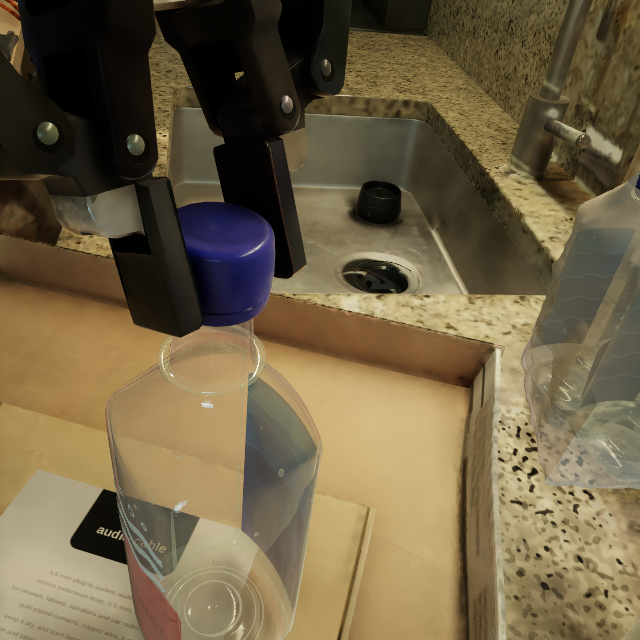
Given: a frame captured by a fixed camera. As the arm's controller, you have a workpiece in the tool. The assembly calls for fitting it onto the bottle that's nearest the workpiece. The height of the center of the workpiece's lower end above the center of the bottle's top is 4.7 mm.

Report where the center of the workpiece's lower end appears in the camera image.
[214, 294]

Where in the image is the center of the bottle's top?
[212, 306]

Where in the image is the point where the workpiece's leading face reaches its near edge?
[214, 328]

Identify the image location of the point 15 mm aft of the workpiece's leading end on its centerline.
[217, 248]

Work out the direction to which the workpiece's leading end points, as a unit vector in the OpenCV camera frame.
[-0.15, 0.78, 0.61]

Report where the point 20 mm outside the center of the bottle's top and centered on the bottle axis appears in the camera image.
[212, 246]

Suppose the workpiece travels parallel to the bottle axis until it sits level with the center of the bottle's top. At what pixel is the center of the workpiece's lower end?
[214, 307]

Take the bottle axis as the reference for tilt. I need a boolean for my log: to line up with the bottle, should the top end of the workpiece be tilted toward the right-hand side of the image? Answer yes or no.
no

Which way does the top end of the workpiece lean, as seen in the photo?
Right

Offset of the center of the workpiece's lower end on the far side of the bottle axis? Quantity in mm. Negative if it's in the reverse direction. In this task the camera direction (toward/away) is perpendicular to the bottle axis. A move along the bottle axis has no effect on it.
-0.5

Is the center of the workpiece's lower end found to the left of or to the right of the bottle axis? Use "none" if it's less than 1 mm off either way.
none

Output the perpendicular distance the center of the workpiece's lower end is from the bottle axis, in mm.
0.7
